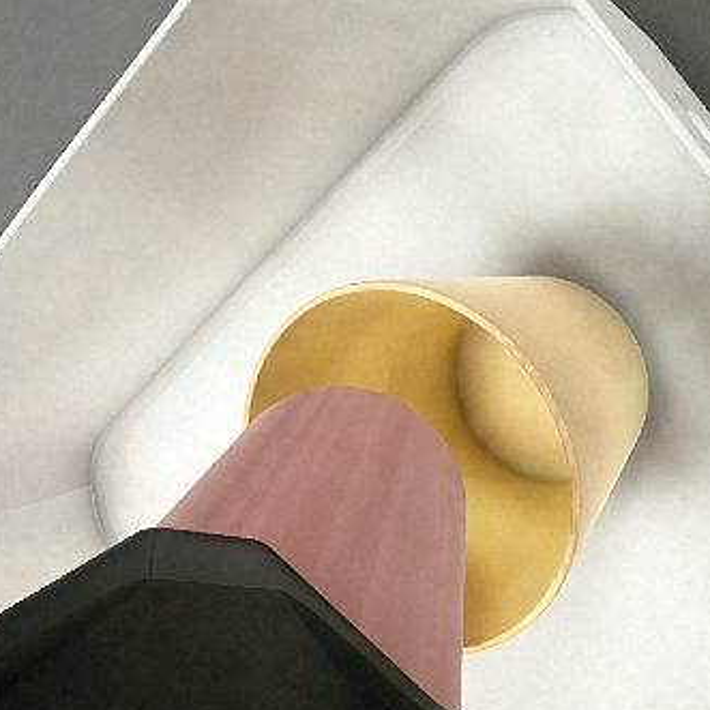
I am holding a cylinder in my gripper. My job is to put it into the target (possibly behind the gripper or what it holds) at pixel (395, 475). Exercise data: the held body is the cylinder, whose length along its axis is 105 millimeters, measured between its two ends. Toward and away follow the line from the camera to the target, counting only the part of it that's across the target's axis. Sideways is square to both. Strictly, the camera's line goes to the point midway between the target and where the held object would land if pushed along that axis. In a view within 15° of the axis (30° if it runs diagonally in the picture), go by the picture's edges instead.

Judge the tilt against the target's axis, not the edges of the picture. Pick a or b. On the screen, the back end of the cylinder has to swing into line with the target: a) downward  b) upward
b
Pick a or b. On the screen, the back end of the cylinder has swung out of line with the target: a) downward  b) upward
a
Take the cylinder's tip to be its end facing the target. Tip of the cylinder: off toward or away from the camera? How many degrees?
Away, 24°
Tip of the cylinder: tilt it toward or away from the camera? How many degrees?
Toward, 24°
